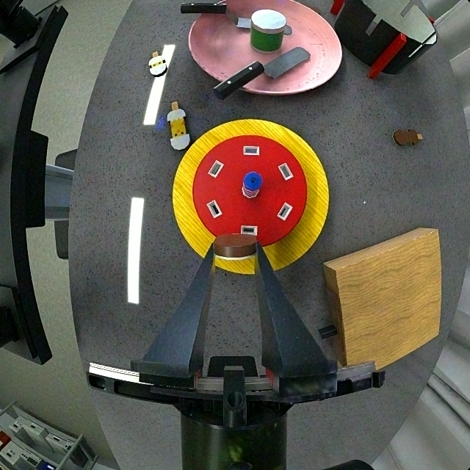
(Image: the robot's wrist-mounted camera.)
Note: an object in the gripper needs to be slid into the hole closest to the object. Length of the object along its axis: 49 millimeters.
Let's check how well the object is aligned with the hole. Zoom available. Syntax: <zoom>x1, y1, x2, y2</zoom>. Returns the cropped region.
<zoom>180, 180, 280, 280</zoom>
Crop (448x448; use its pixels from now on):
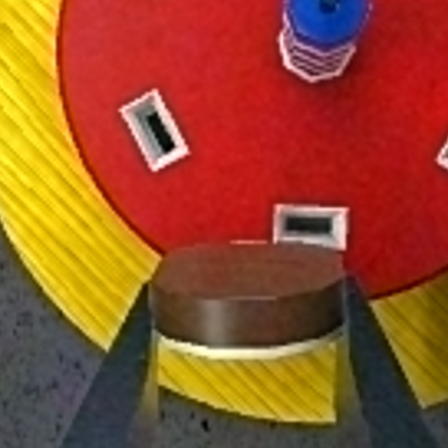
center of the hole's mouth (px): (310, 227)
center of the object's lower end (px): (257, 245)
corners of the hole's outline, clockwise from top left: (281, 211), (341, 213), (340, 243), (280, 241)
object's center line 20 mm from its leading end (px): (252, 273)
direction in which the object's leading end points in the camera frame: [0.04, -0.21, 0.98]
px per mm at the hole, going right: 5.1
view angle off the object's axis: 12 degrees

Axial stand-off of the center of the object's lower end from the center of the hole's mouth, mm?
Hard to tell when looking along the axis: roughly 20 to 41 mm. A side view would settle it.
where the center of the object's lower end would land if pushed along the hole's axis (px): (259, 235)
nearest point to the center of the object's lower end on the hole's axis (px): (316, 235)
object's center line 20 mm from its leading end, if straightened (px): (254, 254)

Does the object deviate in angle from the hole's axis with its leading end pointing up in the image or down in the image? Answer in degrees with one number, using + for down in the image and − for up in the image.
-8

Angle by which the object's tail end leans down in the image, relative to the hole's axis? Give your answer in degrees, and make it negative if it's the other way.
8

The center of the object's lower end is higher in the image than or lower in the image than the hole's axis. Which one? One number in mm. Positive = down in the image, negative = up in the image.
1.6

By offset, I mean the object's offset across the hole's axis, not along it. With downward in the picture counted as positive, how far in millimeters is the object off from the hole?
+1.6 mm

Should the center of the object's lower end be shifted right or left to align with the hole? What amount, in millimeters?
10.0 mm right

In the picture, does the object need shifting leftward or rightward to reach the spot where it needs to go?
It needs shifting rightward.
